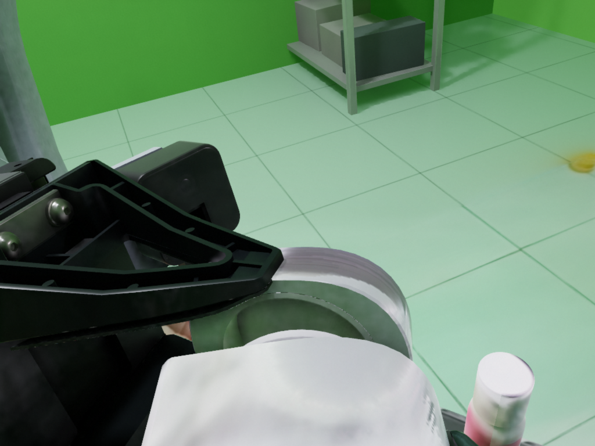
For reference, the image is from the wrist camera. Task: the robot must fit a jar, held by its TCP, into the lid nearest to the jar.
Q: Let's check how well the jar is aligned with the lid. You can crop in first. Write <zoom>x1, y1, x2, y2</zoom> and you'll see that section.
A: <zoom>160, 116, 490, 446</zoom>
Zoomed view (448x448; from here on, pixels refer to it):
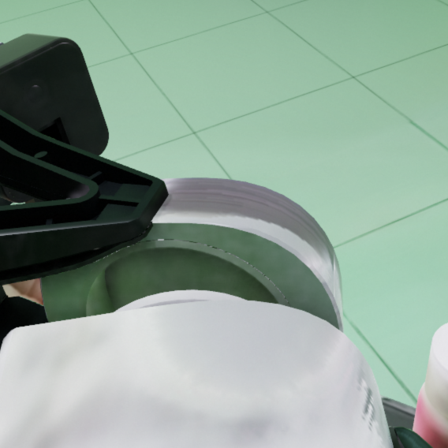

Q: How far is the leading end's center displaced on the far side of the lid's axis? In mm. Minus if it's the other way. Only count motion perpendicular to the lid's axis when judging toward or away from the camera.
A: -5

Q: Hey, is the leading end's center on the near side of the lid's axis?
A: Yes

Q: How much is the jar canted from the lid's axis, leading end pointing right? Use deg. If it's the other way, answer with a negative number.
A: -12

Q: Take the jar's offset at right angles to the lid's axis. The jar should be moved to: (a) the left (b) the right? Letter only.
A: a

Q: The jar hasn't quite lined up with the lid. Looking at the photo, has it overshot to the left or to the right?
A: It has overshot to the right.

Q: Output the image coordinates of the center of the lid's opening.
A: (185, 332)

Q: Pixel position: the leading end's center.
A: (191, 373)

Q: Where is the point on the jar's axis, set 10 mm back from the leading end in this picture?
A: (191, 427)

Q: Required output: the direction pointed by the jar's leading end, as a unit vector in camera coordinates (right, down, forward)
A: [0.00, -0.50, 0.86]

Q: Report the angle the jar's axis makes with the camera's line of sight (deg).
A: 49

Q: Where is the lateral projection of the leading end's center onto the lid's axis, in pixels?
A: (169, 387)

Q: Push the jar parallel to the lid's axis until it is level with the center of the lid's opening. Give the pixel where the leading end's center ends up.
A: (206, 318)

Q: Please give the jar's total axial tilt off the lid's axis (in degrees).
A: 12
